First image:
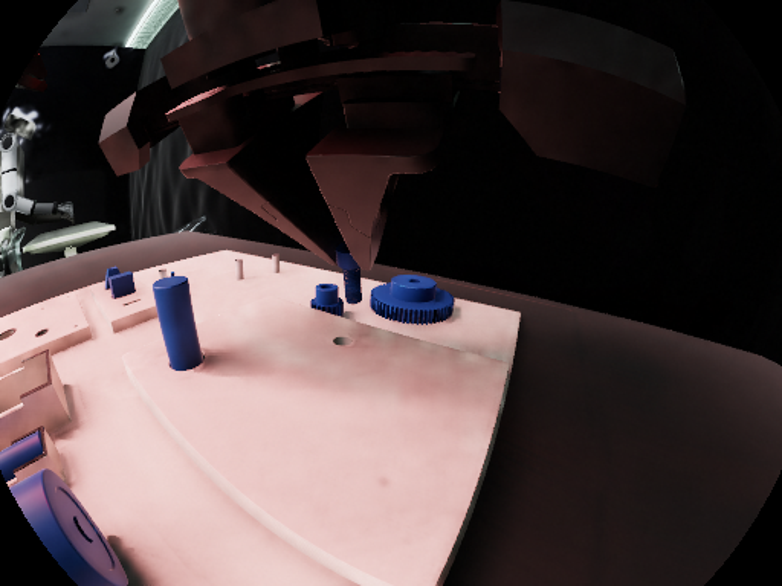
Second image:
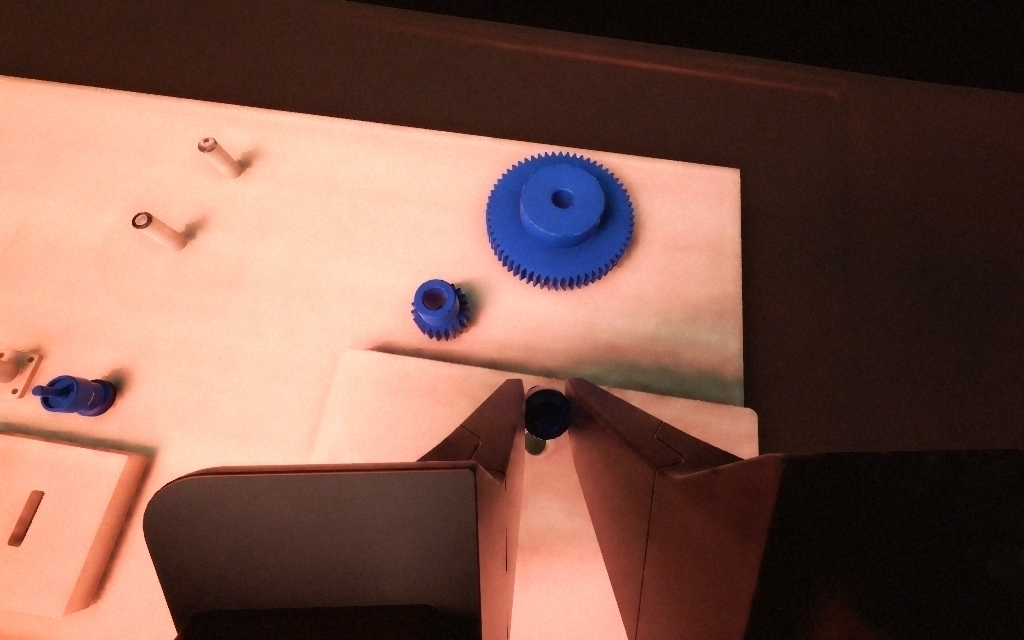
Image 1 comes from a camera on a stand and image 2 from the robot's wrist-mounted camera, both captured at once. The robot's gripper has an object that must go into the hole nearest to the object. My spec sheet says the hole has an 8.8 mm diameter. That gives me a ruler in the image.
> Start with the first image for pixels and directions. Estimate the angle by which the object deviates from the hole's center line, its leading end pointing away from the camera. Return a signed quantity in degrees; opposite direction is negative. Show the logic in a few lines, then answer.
If it were straight, the object would be seen about 69° from end-on
It's seen about 55° from end-on
Its rear end leans 69 - 55 = 14° toward the camera, so its leading end points away from the camera
Final answer: 14
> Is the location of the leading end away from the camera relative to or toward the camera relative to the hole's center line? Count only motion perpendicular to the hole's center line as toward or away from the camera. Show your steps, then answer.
Leading end at (353, 299), hole at (342, 340)
Gap along the axis ≈ 16.5 mm
Pushed straight in, it lands at (353, 330)
Its miss has a component of 10.9 px away from the camera
Scale that way ≈ 0.95 px/mm
Offset = 10.9 / 0.95 = 11.5 mm
Final answer: away
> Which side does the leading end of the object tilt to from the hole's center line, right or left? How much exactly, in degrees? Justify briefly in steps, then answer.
Leading end at (353, 299)
20 mm back along its center line: (351, 263)
If it were straight, that would be at (355, 259)
The difference has a component of 4.2 px left
At about 2.19 px/mm, that's 4.2 / 2.19 = 1.9 mm
Its rear end leans asin(1.9 / 20) = 5° that way, so its leading end points right
Final answer: right, 5°
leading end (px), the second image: (538, 398)
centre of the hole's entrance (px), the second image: (536, 441)
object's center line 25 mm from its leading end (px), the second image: (545, 412)
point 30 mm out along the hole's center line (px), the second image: (542, 438)
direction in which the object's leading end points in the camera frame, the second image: [-0.02, 0.04, 1.00]
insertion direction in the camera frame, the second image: [0.00, 0.30, 0.95]
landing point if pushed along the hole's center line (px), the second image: (535, 404)
